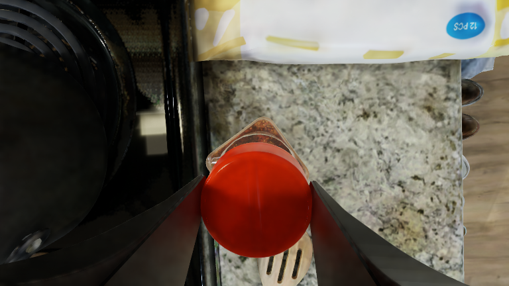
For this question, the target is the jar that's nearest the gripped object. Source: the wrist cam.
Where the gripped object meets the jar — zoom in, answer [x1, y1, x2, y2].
[160, 40, 380, 260]
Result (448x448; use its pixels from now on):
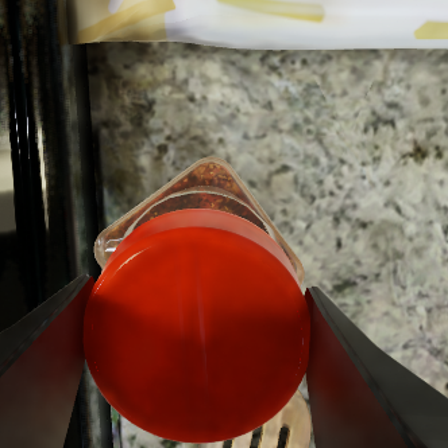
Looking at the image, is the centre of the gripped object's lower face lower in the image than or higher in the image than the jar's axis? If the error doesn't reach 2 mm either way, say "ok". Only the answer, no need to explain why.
lower
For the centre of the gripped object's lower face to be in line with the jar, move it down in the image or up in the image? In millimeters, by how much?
up, 6.7 mm
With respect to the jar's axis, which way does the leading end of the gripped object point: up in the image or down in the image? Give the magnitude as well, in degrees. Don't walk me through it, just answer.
up, 8°
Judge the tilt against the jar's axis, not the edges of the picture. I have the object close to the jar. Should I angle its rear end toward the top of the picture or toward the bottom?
Top
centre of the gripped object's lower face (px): (198, 308)
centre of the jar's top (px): (200, 282)
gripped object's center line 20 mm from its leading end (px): (196, 338)
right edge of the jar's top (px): (290, 282)
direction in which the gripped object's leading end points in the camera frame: [0.03, -0.19, 0.98]
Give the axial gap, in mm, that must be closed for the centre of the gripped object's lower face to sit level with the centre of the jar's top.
Can't tell exactly when looking along the axis: probably 0 to 15 mm. A side view would help.
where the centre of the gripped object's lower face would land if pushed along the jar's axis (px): (198, 305)
